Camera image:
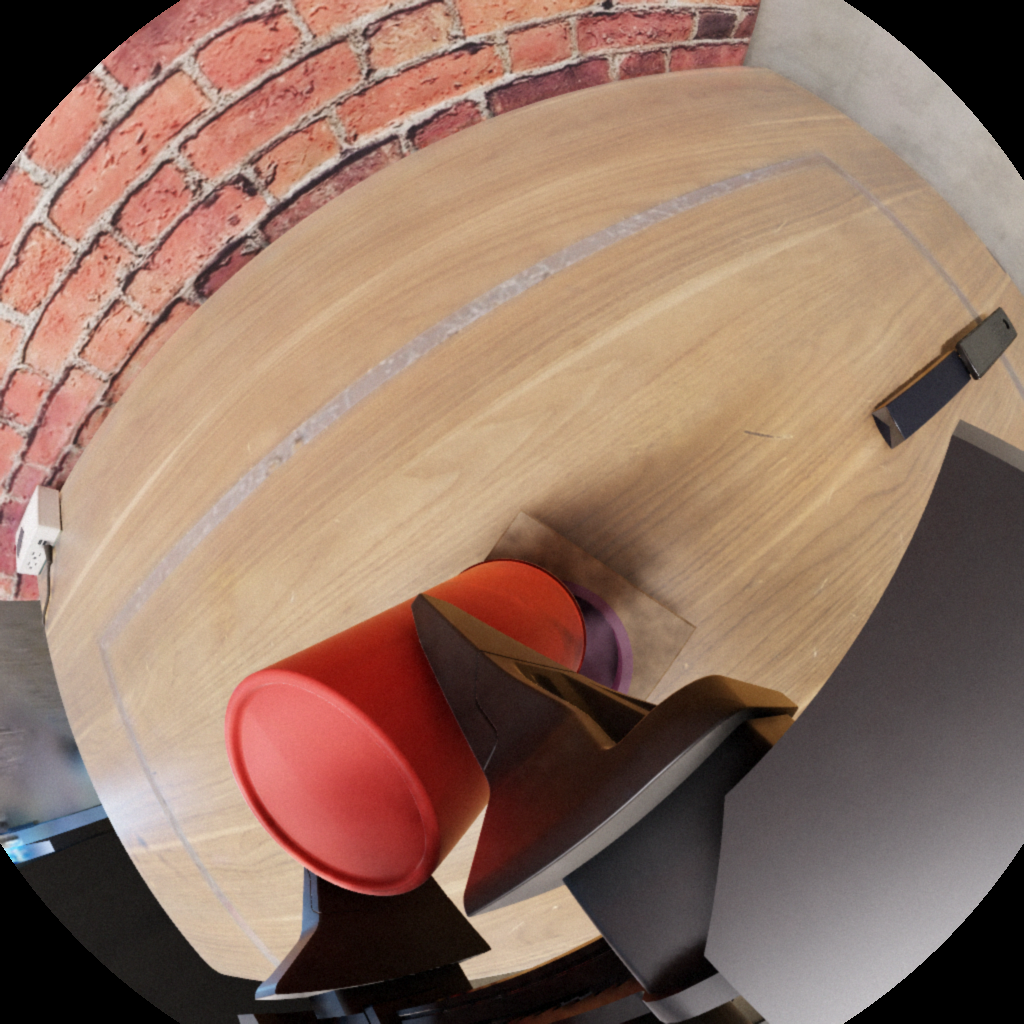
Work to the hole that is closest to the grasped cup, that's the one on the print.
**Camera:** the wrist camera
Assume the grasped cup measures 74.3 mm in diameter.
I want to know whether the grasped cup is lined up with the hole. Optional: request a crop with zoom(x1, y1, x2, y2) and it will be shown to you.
zoom(220, 420, 760, 960)
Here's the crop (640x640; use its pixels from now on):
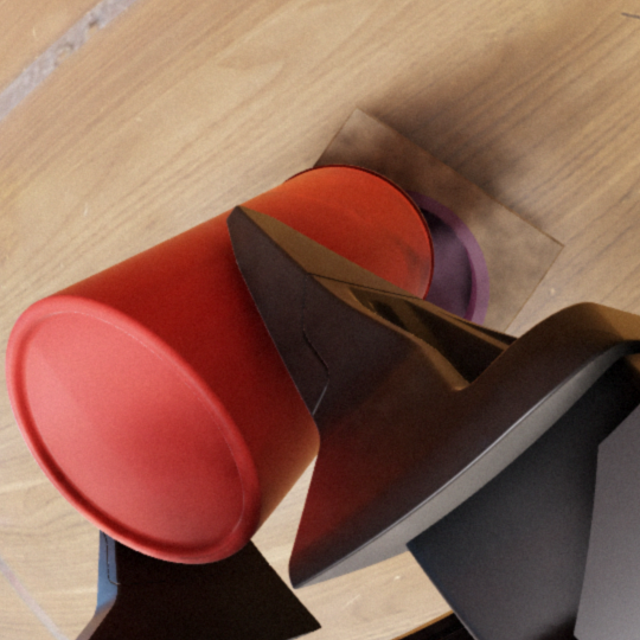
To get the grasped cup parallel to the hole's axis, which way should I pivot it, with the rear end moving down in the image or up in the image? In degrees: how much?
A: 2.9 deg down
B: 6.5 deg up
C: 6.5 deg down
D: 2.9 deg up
B
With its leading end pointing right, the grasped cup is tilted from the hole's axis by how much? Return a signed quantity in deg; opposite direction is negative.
6.0
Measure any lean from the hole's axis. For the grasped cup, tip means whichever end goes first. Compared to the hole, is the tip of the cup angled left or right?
Right.
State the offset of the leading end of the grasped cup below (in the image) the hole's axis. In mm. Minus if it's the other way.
-17.3
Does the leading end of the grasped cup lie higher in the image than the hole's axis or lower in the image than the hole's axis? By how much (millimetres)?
higher, 17.3 mm
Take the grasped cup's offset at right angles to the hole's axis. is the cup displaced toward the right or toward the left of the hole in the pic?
toward the left
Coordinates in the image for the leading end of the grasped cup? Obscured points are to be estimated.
(340, 257)
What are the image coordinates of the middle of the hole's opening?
(382, 292)
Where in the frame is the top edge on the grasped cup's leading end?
(337, 163)
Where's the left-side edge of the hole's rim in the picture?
(290, 289)
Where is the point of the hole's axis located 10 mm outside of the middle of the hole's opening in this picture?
(380, 297)
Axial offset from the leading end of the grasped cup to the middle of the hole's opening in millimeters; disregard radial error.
Unclear when looking along the axis: about 8 to 30 mm. A side view would help.
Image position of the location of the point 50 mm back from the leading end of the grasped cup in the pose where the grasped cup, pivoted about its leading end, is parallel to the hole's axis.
(313, 278)
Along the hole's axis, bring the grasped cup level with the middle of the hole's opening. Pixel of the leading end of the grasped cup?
(345, 252)
